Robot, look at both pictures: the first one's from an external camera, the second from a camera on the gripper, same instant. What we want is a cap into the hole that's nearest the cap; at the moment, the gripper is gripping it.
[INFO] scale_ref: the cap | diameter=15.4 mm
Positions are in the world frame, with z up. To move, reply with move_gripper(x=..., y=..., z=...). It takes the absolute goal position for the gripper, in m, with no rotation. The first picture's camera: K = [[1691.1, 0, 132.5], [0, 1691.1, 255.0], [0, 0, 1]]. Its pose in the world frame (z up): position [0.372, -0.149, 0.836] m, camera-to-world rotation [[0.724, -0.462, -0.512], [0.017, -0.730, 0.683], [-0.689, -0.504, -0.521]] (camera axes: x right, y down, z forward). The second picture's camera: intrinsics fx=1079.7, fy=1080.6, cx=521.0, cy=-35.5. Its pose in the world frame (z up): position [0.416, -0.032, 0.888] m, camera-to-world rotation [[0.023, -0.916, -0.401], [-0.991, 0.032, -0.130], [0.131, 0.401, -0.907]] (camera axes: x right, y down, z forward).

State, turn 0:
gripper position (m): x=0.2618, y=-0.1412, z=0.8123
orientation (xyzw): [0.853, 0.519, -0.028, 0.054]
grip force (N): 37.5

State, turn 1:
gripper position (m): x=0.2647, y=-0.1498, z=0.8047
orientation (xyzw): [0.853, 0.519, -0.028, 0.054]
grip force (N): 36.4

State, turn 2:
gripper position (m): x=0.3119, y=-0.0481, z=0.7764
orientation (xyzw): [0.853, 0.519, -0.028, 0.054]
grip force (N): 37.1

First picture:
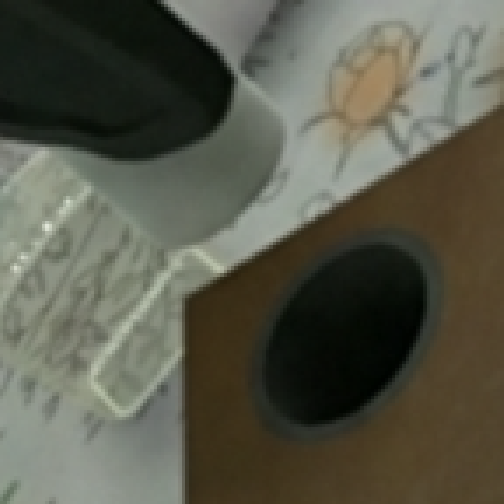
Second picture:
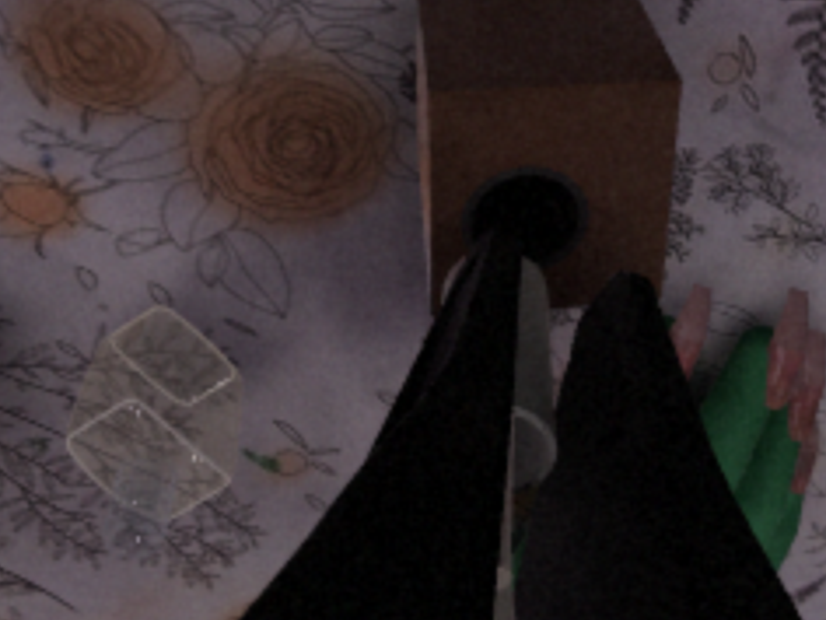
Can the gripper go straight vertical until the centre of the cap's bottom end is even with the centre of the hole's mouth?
move_gripper(x=0.3119, y=-0.0481, z=0.7606)
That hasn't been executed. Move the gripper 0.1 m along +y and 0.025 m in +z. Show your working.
Now at x=0.3119, y=-0.0481, z=0.7764
Move by x=0.0000, y=0.1000, z=0.0250
x: 0.3119 + 0.0000 = 0.3119
y: -0.0481 + 0.1000 = 0.0519
z: 0.7764 + 0.0250 = 0.8014
So: move_gripper(x=0.3119, y=0.0519, z=0.8014)
